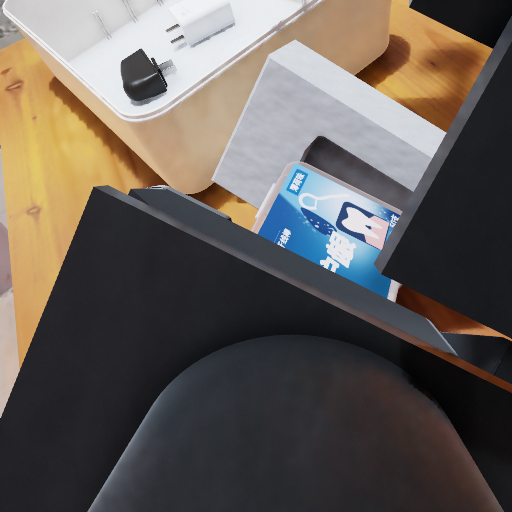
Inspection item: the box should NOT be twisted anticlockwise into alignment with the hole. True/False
True

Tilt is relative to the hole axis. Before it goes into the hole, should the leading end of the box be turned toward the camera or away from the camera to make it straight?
away

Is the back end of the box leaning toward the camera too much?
No

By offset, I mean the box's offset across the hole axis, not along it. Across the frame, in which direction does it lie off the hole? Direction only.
left

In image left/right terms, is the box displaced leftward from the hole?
Yes

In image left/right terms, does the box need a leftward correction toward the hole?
No
